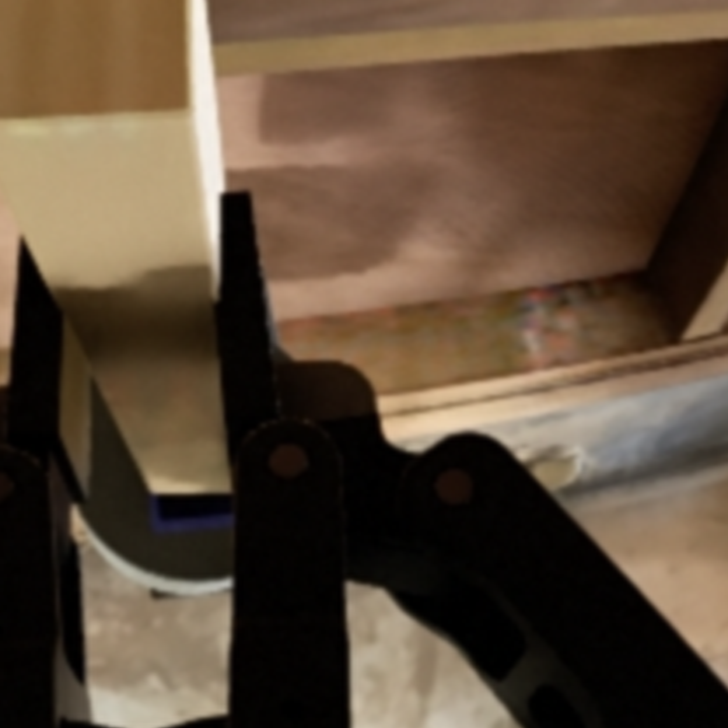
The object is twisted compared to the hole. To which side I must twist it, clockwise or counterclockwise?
Counterclockwise

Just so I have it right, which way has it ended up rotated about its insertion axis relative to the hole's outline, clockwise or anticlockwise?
Clockwise

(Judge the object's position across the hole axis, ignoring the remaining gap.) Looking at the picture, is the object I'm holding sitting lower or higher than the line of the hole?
higher

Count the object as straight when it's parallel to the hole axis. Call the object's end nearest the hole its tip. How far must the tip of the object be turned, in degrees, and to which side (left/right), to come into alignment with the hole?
6 degrees, left

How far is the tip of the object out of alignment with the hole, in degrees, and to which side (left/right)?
6 degrees, right

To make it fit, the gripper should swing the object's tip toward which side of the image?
Left

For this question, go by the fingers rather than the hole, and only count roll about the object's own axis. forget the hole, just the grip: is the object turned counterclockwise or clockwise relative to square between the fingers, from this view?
clockwise

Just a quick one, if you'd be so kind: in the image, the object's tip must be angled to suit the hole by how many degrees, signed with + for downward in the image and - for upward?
-3°

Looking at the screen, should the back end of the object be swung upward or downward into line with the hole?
downward

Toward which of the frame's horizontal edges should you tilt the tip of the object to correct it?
Toward the top edge
